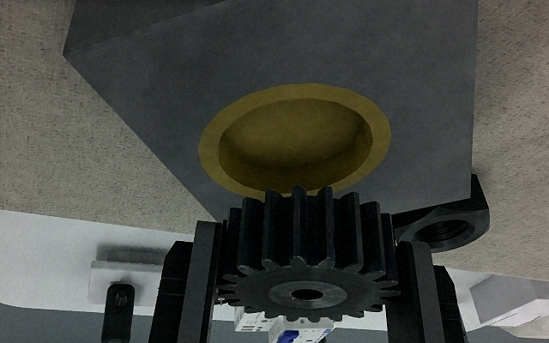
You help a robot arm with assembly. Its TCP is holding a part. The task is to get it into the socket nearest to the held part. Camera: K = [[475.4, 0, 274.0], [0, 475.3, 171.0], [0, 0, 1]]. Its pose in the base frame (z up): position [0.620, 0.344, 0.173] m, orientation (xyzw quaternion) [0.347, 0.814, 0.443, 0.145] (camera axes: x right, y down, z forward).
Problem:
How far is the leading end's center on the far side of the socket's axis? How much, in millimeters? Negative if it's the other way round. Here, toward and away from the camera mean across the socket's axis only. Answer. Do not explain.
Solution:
2.2

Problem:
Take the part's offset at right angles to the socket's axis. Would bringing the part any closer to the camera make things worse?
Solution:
No

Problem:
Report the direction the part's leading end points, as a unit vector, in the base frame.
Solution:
[-0.08, 0.07, -0.99]

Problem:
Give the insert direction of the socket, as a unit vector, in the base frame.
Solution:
[0.00, 0.00, -1.00]

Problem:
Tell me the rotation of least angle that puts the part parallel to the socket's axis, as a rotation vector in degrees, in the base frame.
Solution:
[-4, -5, 0]

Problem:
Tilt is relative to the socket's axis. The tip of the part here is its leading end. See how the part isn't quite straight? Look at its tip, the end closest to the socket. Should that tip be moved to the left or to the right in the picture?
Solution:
Left

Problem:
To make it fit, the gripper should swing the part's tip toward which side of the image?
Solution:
Left
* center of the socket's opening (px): (295, 152)
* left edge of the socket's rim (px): (218, 161)
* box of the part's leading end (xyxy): [224, 184, 392, 263]
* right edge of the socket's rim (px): (373, 142)
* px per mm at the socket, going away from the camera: 1.8
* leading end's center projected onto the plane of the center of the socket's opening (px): (298, 155)
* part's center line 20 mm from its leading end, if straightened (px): (315, 294)
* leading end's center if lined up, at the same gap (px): (303, 226)
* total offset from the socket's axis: 2.4 mm
